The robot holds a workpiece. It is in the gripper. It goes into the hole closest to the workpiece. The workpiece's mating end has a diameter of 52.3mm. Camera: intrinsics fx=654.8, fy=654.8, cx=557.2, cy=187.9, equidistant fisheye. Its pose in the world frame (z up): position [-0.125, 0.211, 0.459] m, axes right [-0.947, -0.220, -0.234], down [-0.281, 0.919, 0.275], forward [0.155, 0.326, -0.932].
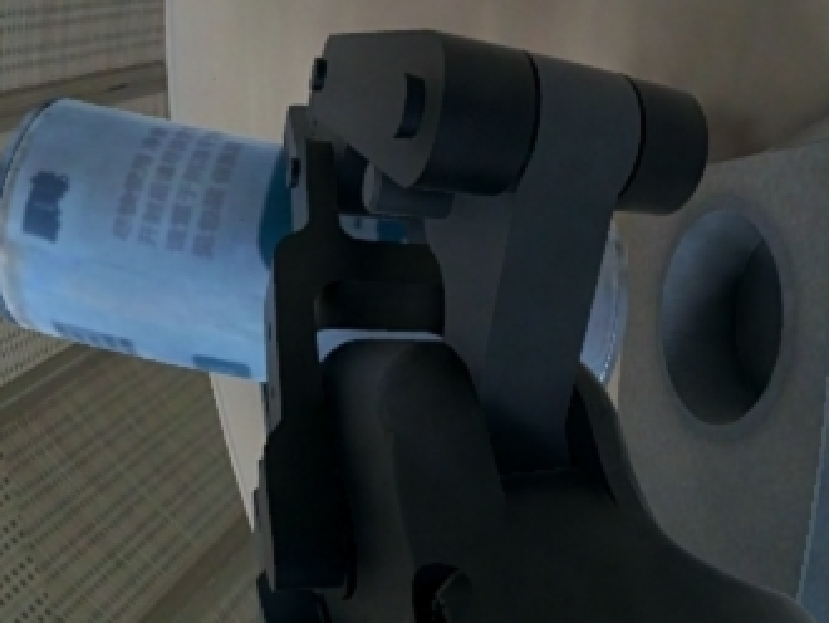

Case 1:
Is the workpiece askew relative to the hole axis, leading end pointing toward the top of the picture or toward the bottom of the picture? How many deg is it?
5 degrees down
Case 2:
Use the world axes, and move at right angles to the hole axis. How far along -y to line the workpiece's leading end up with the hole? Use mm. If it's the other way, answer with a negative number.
7
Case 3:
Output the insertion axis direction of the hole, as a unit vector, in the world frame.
[-0.86, 0.00, -0.50]
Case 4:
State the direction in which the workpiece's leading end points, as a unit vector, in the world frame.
[-0.88, 0.08, -0.47]
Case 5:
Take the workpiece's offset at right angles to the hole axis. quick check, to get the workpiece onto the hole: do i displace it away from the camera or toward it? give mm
toward the camera, 14 mm
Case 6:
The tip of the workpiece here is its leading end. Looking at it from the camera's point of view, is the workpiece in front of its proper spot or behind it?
behind
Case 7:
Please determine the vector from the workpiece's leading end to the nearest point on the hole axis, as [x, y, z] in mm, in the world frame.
[-6.0, -7.1, 10.3]
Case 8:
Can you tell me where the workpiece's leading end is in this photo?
(580, 313)
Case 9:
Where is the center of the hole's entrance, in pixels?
(714, 317)
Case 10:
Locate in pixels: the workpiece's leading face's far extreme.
(545, 311)
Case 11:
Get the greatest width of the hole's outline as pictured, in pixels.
215
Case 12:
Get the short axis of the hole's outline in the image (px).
122
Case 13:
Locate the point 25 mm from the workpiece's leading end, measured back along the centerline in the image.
(482, 299)
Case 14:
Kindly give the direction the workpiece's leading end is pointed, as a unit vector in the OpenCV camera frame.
[0.93, 0.19, 0.33]
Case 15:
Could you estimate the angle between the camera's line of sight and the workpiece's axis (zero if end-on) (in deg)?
67
